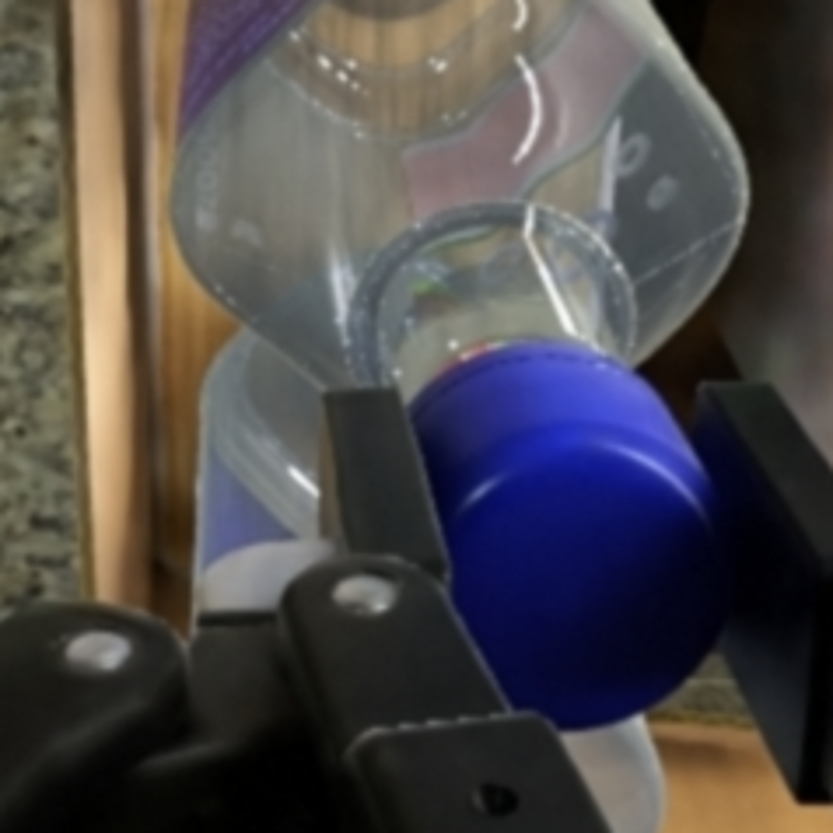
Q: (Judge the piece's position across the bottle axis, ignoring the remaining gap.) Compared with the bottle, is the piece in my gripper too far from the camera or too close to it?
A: It's too far from the camera.

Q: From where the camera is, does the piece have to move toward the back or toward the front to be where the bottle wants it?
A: front

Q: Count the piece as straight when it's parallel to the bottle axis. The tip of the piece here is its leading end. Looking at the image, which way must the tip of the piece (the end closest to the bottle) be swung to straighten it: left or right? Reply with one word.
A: right

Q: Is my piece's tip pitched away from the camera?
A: Yes.

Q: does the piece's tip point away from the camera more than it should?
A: yes
